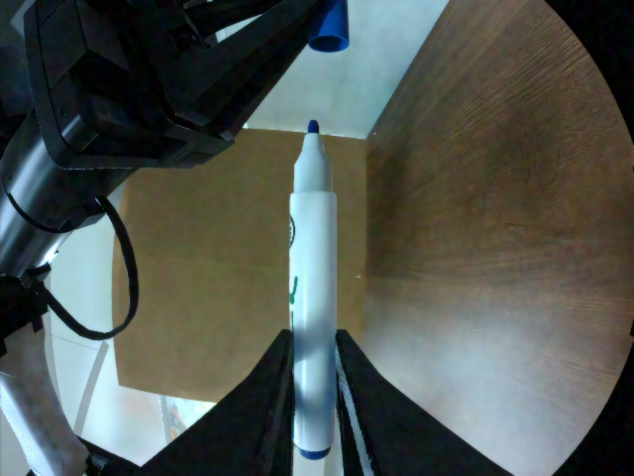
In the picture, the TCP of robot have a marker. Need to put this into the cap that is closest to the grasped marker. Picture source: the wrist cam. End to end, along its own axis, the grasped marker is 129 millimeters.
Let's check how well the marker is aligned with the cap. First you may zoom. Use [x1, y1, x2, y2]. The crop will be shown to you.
[170, 0, 420, 250]
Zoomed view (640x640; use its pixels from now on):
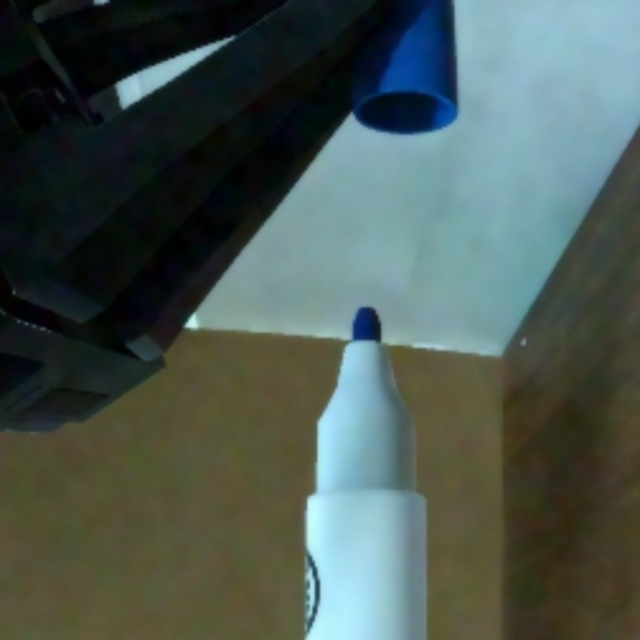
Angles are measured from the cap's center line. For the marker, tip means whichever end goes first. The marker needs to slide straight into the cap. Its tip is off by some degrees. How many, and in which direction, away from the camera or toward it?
13.4 degrees, away from the camera.
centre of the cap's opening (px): [405, 113]
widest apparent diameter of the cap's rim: 93 px
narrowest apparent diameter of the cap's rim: 40 px
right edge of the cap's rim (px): [452, 114]
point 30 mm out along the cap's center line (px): [405, 301]
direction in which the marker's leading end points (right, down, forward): [0.00, -1.00, 0.02]
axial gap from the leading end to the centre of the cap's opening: 31 mm
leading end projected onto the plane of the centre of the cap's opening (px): [368, 113]
